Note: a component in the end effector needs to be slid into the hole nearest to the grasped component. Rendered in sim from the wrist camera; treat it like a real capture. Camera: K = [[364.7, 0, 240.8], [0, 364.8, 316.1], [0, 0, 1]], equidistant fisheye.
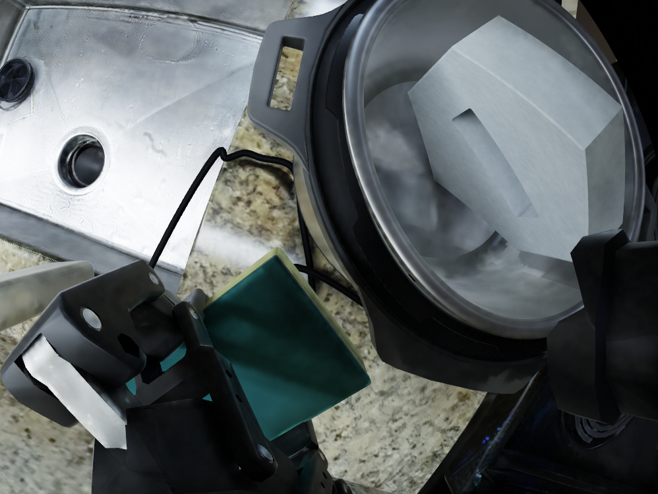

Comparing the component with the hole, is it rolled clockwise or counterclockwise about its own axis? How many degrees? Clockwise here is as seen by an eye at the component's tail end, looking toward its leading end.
clockwise, 5°

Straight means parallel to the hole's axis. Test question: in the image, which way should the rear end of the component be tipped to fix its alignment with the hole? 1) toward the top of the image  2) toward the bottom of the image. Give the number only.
2

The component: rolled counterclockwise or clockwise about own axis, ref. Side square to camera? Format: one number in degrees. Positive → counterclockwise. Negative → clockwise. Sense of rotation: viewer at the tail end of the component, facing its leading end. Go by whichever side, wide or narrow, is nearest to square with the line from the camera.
-21

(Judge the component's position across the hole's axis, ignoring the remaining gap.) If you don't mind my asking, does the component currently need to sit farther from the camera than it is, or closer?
farther

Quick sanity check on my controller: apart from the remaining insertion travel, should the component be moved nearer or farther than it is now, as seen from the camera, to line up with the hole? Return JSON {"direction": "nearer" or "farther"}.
{"direction": "farther"}

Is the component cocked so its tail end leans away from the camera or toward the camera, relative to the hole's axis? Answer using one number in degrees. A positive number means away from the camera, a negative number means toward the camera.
4

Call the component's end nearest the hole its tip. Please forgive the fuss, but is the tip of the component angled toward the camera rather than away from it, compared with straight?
Yes
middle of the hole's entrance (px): (496, 166)
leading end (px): (327, 312)
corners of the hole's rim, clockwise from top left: (450, 119), (470, 107), (540, 218), (514, 216)
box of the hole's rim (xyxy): [450, 107, 540, 218]
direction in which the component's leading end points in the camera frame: [0.76, -0.56, -0.34]
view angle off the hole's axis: 60°
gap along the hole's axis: 126.4 mm
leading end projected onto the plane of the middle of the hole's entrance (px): (527, 142)
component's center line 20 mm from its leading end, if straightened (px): (290, 341)
